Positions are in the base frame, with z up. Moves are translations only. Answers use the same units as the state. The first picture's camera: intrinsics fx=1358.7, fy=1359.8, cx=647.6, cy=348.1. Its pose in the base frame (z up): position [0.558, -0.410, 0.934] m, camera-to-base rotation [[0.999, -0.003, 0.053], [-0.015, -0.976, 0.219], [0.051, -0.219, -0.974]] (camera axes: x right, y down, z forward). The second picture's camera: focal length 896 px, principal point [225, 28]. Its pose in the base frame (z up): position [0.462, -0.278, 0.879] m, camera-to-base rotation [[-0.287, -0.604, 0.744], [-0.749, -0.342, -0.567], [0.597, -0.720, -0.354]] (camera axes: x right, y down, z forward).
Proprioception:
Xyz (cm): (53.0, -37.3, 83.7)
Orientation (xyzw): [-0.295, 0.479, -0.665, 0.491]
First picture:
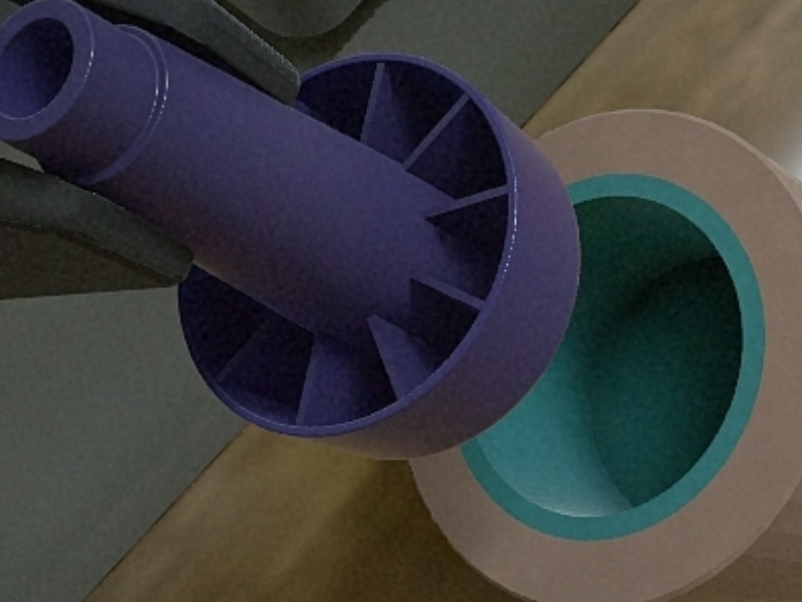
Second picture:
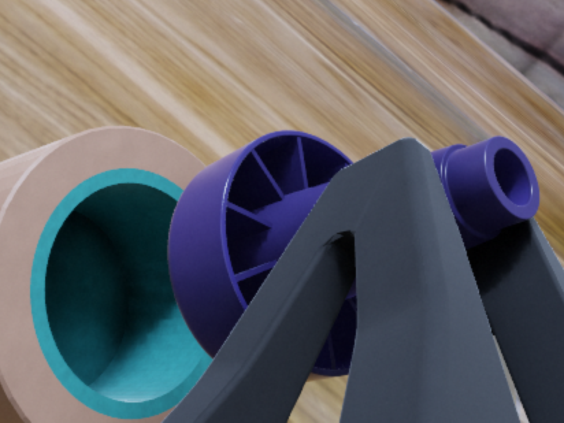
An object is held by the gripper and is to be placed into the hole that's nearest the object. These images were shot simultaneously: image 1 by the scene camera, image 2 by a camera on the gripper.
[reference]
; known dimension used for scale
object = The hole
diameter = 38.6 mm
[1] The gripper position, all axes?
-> (53.0, -37.3, 83.7)

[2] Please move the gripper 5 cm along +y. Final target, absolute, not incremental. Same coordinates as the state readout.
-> (53.0, -32.3, 83.7)

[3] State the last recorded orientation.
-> [-0.295, 0.479, -0.665, 0.491]
